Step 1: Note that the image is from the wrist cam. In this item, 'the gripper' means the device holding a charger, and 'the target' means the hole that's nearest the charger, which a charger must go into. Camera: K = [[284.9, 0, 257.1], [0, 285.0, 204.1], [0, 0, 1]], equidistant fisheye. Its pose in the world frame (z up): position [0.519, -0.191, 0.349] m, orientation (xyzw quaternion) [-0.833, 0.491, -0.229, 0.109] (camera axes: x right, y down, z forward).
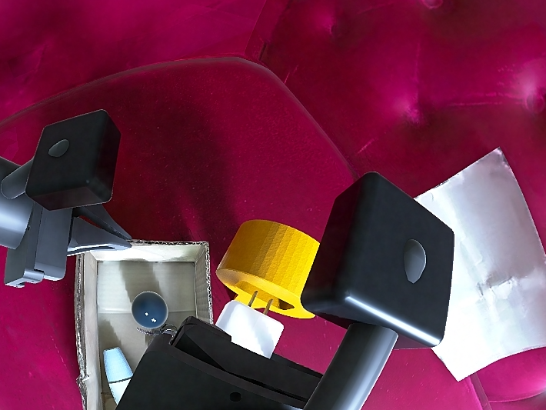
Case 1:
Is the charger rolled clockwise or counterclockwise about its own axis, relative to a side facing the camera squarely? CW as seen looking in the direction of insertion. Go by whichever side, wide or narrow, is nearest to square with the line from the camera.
clockwise
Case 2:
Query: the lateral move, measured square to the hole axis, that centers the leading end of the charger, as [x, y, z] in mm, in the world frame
[0.0, -3.7, -14.2]
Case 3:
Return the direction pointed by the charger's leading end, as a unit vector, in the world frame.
[1.00, -0.02, -0.06]
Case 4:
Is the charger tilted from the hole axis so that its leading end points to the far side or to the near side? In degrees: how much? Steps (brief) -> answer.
If it were straight, the charger would be seen about 77° from end-on
It's seen about 73° from end-on
Its rear end leans 77 - 73 = 4° to the near side, so its leading end points to the far side
Answer: far side, 4°
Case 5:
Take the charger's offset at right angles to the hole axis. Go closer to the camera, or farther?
Farther.
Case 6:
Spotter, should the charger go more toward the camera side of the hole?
No
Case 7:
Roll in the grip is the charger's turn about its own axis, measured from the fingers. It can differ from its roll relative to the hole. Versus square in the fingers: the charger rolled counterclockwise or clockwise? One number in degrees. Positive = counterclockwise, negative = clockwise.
2
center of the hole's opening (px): (264, 296)
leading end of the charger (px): (263, 295)
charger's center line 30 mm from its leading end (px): (246, 332)
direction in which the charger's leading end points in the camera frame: [0.41, -0.74, 0.54]
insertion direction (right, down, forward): [0.41, -0.77, 0.49]
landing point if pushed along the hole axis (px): (265, 292)
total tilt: 3°
